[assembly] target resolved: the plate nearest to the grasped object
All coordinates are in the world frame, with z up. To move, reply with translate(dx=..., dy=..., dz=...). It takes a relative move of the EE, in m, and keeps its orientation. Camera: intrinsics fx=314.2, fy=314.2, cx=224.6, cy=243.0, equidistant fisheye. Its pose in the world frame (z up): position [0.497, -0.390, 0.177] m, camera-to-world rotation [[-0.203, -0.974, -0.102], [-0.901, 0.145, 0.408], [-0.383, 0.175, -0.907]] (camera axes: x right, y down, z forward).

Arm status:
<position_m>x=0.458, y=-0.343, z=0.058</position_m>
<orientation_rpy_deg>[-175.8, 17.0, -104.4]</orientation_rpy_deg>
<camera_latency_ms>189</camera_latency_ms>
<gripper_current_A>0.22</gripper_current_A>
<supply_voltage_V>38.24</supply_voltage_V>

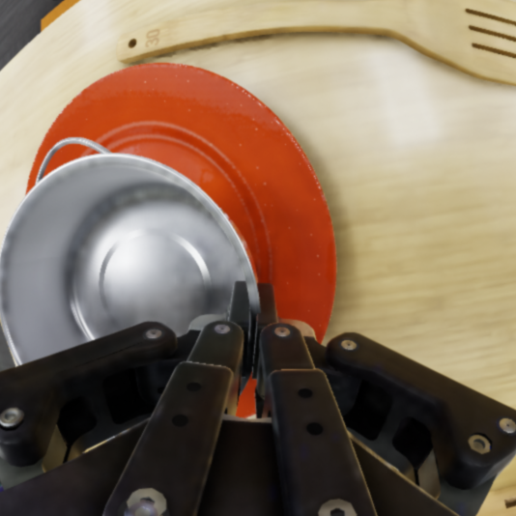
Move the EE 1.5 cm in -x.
translate(dx=-0.015, dy=0.000, dz=0.000)
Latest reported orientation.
[-175.8, 17.0, -104.4]
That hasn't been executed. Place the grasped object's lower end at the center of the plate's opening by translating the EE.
translate(dx=0.013, dy=0.034, dz=-0.023)
